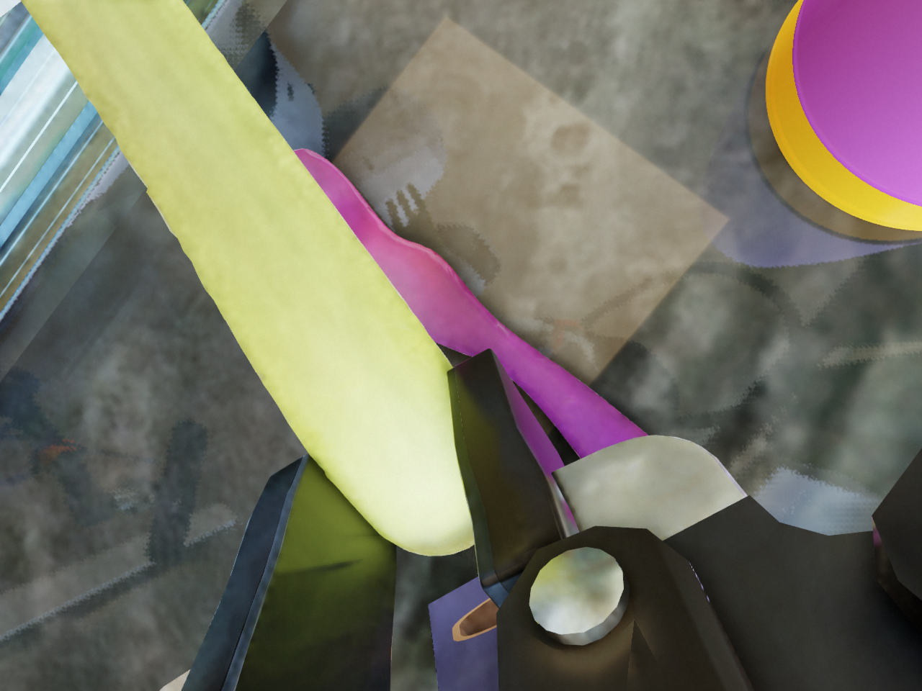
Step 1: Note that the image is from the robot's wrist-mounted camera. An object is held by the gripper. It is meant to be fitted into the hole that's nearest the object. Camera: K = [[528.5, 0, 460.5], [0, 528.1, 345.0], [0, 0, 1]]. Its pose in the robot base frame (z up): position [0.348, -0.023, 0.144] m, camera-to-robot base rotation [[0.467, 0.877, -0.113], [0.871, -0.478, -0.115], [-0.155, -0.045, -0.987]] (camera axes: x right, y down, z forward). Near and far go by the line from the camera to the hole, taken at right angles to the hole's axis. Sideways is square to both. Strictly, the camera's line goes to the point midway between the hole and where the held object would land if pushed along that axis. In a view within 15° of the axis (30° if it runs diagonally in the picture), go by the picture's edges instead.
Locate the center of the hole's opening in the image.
x=519, y=596
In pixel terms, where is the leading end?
x=475, y=541
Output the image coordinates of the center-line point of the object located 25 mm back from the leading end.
x=386, y=418
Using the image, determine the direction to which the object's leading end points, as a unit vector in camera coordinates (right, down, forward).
[0.49, 0.79, 0.36]
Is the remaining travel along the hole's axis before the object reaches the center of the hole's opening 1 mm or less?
no
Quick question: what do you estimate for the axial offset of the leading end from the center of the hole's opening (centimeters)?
1.83
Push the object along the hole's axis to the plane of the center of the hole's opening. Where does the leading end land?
x=527, y=612
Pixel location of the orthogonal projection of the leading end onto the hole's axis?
x=468, y=526
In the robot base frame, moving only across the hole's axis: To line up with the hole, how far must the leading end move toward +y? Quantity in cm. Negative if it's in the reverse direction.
-0.07
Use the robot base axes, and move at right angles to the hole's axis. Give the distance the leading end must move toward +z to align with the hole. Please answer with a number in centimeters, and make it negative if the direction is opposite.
-0.31
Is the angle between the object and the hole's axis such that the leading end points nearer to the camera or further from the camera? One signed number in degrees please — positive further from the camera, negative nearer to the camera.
-1
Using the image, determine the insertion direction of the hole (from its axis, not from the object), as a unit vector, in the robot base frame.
[0.87, 0.00, -0.49]
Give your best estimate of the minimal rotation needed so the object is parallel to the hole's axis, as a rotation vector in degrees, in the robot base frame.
[0, 1, 0]
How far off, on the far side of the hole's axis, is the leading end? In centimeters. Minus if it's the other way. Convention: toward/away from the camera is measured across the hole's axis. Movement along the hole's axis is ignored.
-0.35
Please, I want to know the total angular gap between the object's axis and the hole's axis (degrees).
1
